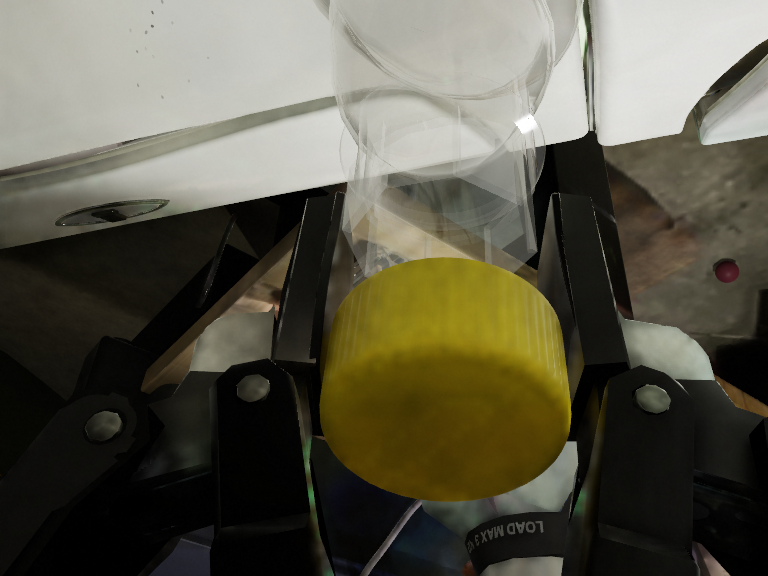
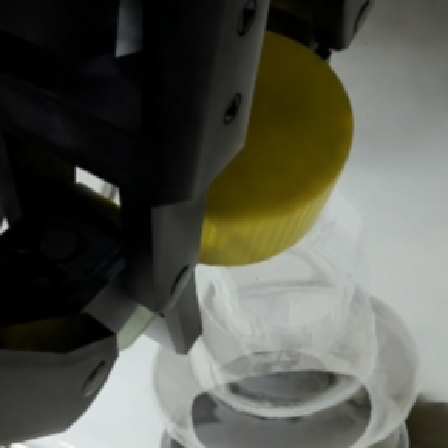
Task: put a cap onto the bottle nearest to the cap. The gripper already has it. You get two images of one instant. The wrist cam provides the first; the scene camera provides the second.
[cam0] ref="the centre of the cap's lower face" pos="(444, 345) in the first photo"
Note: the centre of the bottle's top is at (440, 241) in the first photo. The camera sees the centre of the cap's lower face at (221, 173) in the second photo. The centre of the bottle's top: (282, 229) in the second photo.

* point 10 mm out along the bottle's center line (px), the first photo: (439, 293)
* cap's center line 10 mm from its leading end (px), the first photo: (444, 395)
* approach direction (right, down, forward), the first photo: [0.05, -0.78, 0.62]
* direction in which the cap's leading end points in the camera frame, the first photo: [0.07, -0.66, 0.75]
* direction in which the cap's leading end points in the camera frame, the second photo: [0.12, 0.37, 0.92]
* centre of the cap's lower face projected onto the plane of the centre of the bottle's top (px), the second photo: (225, 209)
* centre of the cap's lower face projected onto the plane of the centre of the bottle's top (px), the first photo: (445, 287)
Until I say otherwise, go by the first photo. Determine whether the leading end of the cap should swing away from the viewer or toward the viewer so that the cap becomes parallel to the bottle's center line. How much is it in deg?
toward, 11 degrees
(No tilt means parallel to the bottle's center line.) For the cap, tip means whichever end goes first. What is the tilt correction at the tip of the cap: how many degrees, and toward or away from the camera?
11° toward the camera
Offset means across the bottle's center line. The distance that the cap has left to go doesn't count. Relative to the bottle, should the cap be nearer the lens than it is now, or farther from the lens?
Nearer
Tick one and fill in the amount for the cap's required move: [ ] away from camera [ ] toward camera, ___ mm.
Toward camera, 11 mm
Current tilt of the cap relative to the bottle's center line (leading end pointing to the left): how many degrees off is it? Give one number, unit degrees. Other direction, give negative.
0
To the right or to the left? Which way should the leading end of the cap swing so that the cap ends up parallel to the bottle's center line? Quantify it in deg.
0 degrees
